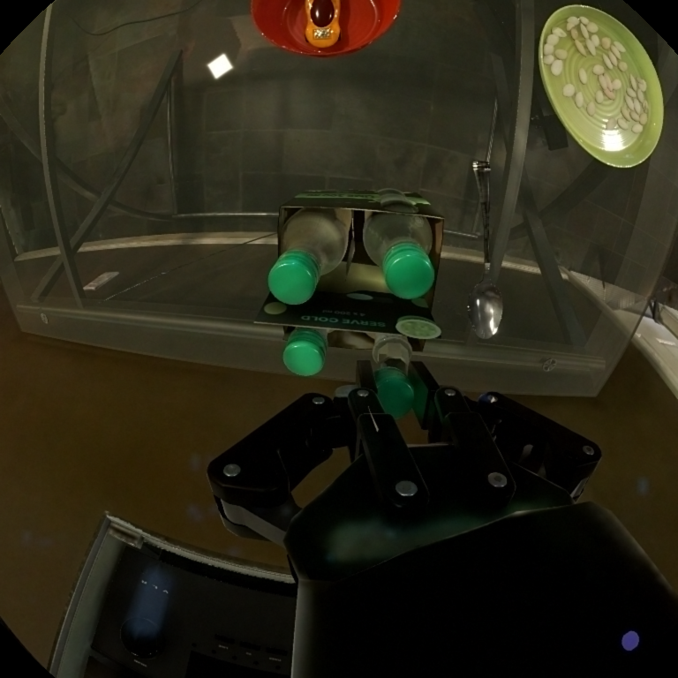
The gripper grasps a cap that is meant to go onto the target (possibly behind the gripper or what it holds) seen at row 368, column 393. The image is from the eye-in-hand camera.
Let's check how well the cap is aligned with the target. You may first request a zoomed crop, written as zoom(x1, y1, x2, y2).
zoom(320, 320, 430, 430)
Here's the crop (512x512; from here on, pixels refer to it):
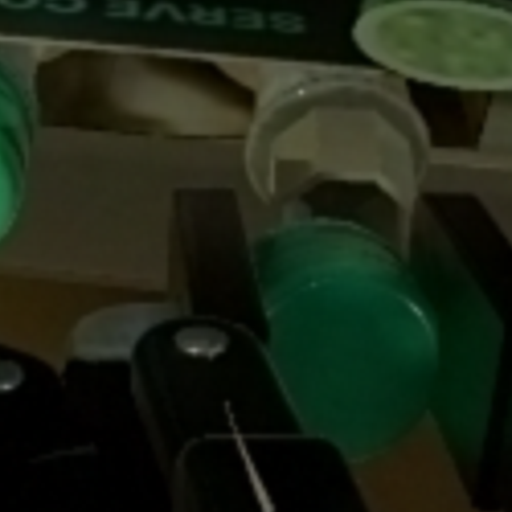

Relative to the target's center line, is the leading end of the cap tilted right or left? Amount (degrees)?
9° left

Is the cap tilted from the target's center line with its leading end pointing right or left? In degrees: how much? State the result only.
9° left

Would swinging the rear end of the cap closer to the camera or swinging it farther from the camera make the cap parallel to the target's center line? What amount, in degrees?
21° farther

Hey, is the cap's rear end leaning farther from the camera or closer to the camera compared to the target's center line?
closer

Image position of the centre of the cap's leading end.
(313, 314)

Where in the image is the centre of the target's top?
(343, 229)

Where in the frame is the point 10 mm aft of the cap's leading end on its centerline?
(327, 347)

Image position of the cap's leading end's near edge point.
(300, 218)

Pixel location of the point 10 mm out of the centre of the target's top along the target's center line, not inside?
(347, 281)

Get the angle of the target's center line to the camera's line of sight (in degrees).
41

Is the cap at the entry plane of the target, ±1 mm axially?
no

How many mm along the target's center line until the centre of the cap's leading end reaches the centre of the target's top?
16 mm

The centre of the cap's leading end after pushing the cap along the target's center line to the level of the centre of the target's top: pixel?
(309, 230)

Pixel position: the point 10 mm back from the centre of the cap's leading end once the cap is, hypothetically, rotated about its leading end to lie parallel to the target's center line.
(315, 373)
